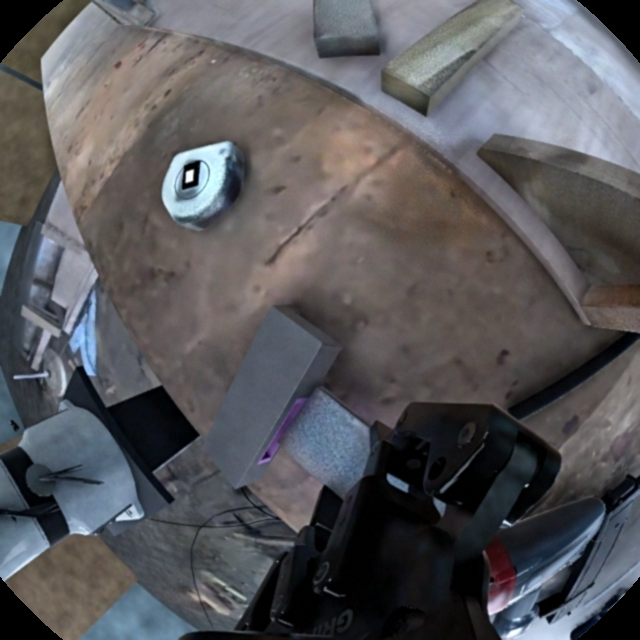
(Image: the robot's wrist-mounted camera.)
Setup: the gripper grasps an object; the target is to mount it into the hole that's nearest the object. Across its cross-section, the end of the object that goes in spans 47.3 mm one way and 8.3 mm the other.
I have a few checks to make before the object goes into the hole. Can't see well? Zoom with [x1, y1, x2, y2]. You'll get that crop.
[230, 320, 410, 500]
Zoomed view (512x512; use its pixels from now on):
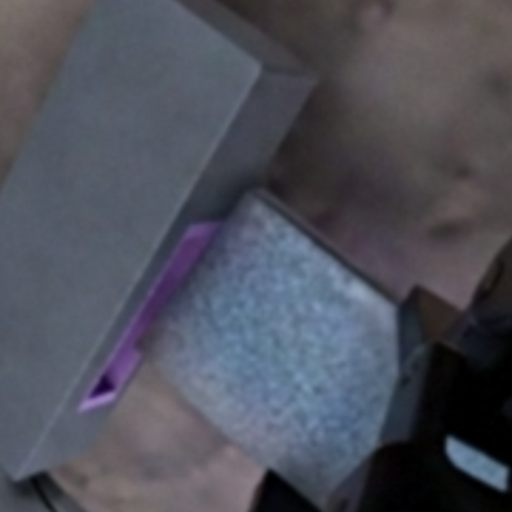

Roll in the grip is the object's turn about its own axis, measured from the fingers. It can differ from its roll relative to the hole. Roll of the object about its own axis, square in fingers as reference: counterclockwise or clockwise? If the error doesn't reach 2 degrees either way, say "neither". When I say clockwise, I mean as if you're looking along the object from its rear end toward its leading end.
neither

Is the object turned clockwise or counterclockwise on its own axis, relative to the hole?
Clockwise

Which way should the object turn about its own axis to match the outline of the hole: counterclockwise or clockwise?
Counterclockwise

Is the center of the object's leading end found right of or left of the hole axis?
Right

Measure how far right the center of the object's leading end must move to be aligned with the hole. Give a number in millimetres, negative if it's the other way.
-16

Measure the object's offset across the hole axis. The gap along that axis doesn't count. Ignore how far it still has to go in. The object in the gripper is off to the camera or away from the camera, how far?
To the camera, 3 mm.

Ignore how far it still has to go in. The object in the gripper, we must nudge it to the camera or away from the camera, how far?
Away from the camera, 3 mm.
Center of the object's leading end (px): (194, 268)
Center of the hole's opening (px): (147, 321)
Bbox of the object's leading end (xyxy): [131, 184, 260, 347]
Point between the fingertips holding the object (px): (375, 412)
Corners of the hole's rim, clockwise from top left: (184, 238), (214, 233), (116, 390), (85, 401)
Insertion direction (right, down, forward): [-0.71, -0.49, 0.51]
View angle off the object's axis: 69 degrees
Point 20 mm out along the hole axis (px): (209, 382)
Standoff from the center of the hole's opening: 0 mm
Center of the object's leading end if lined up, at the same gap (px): (148, 322)
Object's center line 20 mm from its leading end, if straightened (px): (259, 327)
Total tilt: 1 degree
